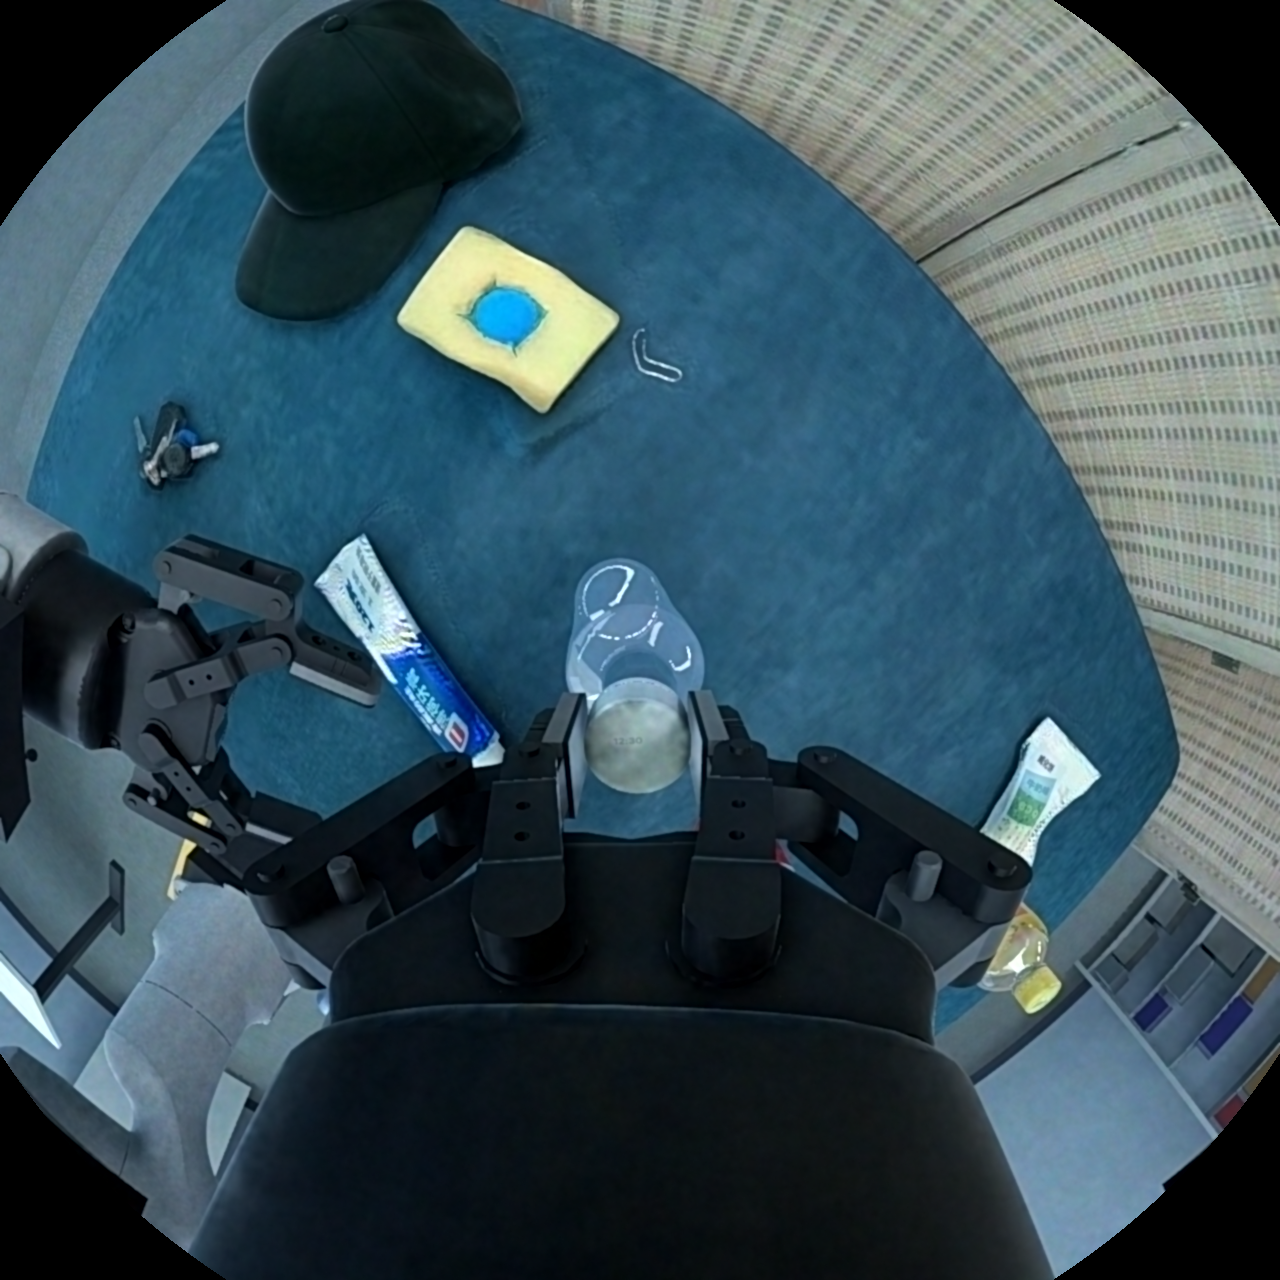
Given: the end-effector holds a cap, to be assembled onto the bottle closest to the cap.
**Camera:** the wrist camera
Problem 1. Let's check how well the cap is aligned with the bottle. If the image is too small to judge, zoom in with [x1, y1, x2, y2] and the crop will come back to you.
[540, 620, 740, 820]
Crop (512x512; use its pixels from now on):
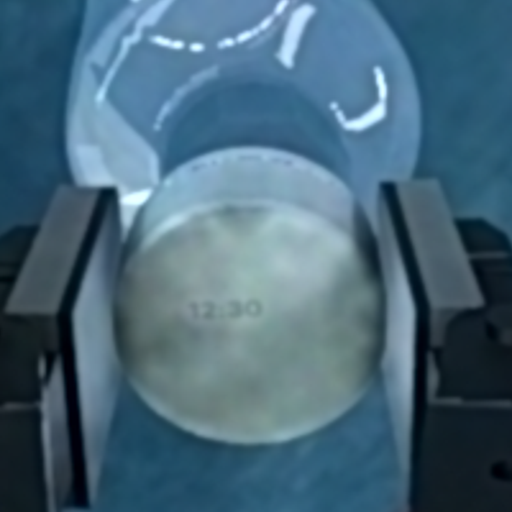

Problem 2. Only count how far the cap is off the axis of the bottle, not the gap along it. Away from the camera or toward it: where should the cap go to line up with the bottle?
Toward it

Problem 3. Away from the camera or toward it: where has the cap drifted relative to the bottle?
Away from it

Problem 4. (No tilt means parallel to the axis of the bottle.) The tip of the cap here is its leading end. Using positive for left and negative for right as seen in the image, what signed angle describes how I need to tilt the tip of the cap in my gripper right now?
5.0°
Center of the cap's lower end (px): [251, 264]
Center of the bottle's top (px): [259, 200]
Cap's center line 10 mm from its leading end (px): [249, 302]
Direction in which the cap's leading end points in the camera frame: [0.01, -0.29, 0.96]
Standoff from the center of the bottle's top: 16 mm
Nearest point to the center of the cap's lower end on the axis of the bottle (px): [269, 248]
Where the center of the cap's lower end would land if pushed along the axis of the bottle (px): [242, 215]
